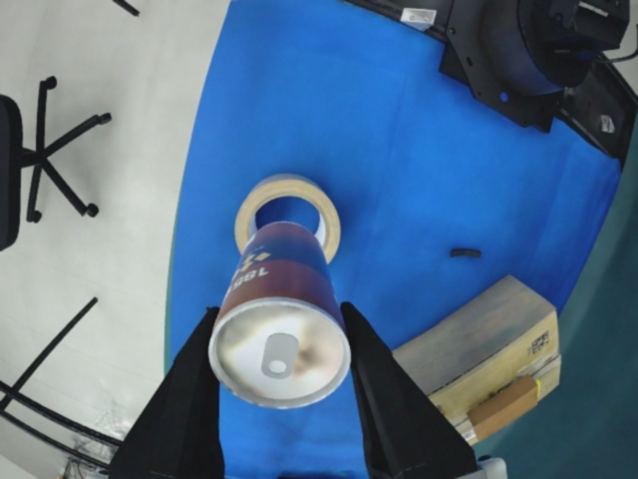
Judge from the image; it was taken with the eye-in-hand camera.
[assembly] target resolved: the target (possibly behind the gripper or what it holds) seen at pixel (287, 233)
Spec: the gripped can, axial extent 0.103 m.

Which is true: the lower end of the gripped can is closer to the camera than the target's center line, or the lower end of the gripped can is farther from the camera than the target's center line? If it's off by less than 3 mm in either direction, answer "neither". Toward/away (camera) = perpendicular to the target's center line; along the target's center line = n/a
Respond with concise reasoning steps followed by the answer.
Leading end at [284, 258], target at [287, 233]
Gap along the axis ≈ 106.1 mm
Pushed straight in, it lands at [285, 217]
Its miss has a component of 15.7 px closer to the camera
Scale that way ≈ 0.97 px/mm
Offset = 15.7 / 0.97 = 16.2 mm
Final answer: Closer
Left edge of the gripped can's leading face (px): [246, 257]
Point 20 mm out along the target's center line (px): [286, 239]
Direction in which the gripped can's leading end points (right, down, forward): [-0.09, -0.30, 0.95]
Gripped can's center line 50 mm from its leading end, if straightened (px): [282, 295]
